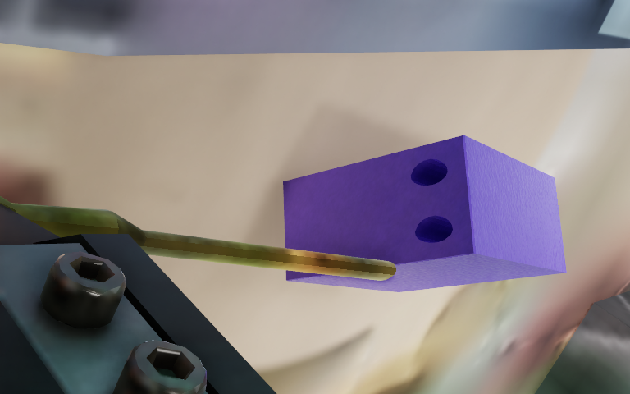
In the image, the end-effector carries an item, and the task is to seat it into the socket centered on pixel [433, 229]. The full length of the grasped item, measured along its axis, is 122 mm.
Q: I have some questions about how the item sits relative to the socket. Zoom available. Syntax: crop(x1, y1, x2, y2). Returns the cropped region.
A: crop(250, 114, 530, 394)
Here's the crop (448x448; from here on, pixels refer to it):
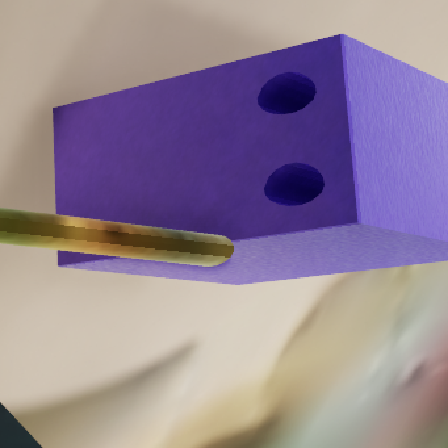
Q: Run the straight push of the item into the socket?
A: No. Swing the item's rear end 12.2° nearer to the camera, pivoting on its leading end. Move the item 9.4 mm toward the top of the picture and 4.4 mm further from the camera. Then push it straight in.
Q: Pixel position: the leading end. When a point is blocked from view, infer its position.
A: (214,251)
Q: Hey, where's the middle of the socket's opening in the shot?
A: (293,184)
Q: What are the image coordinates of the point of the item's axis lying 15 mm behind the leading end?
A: (107,237)
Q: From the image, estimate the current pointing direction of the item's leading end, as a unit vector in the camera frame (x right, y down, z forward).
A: [0.78, 0.16, 0.61]
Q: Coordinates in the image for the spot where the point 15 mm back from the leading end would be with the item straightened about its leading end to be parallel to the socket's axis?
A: (130,239)
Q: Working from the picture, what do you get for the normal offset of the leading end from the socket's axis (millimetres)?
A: 10.4
